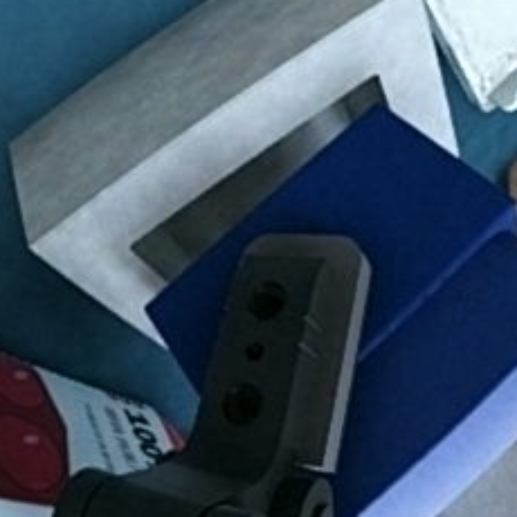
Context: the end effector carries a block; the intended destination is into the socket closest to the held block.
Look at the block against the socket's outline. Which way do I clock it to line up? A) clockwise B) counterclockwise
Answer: A
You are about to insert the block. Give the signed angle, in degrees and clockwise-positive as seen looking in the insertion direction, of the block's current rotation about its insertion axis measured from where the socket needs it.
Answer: -2°
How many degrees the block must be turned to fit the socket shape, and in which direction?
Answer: 2° clockwise
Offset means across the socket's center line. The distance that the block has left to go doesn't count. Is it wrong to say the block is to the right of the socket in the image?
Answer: Yes
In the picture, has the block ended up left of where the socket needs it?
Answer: Yes
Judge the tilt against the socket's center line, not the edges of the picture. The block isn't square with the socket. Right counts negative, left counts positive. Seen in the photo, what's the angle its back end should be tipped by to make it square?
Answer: 7°
